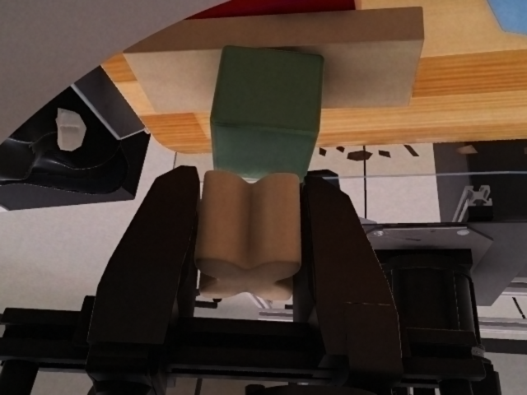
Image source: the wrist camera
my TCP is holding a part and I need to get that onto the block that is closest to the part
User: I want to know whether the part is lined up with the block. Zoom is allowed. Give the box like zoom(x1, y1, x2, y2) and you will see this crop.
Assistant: zoom(120, 40, 410, 330)
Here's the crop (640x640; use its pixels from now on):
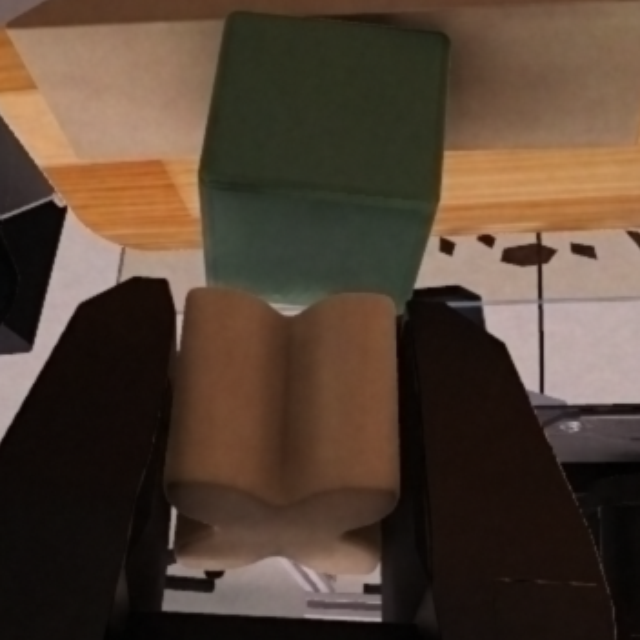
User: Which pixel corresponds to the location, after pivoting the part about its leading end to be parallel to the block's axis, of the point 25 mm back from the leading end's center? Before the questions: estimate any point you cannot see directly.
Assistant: x=264, y=542
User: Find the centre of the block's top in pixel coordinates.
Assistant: x=310, y=258
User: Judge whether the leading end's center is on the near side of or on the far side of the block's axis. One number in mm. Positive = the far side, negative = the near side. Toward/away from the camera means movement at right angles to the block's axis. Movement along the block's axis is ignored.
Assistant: 0
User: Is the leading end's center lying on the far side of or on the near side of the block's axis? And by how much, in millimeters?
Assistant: 0 mm
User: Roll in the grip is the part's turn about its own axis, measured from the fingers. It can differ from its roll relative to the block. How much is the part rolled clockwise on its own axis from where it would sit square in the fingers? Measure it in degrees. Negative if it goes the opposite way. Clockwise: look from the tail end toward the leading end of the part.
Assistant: -2
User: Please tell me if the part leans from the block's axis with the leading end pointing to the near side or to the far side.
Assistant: far side
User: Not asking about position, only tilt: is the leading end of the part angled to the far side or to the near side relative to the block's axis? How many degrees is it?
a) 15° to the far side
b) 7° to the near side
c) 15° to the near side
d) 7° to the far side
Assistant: d
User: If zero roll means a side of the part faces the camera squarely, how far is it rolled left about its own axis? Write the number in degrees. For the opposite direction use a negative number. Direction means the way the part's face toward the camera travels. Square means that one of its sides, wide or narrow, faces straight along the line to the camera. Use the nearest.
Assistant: 0
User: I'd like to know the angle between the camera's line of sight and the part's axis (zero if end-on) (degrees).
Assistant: 56°
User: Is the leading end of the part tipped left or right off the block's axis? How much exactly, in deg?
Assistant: left, 3°
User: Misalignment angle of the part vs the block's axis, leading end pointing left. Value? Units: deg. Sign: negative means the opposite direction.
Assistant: 3
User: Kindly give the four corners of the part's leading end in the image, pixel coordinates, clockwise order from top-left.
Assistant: x=184, y=278, x=398, y=290, x=374, y=402, x=193, y=392
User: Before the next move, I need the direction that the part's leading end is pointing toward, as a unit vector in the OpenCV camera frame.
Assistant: [0.02, -0.83, 0.56]
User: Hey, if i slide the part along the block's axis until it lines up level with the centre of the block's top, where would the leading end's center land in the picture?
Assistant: x=298, y=256
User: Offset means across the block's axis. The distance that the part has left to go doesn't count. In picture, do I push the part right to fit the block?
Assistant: Yes
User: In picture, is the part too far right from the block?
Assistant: No
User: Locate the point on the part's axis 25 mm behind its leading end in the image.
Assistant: x=278, y=533
